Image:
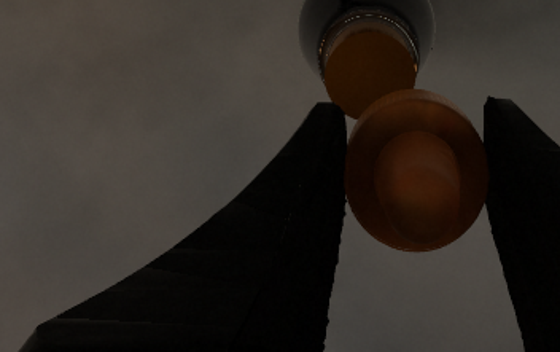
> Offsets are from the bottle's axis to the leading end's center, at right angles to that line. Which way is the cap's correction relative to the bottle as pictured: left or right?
Left
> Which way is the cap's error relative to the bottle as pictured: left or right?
Right
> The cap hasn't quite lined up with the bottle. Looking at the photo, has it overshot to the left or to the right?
It has overshot to the right.
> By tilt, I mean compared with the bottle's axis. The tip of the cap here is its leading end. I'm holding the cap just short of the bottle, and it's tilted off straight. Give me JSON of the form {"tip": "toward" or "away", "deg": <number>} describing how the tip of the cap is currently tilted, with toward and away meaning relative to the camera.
{"tip": "away", "deg": 14.5}
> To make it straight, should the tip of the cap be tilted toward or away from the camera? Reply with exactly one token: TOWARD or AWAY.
TOWARD
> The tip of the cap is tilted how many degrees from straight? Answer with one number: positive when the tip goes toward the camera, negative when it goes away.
-14.5°
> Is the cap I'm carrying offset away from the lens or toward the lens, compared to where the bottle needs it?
It's offset away from the lens.
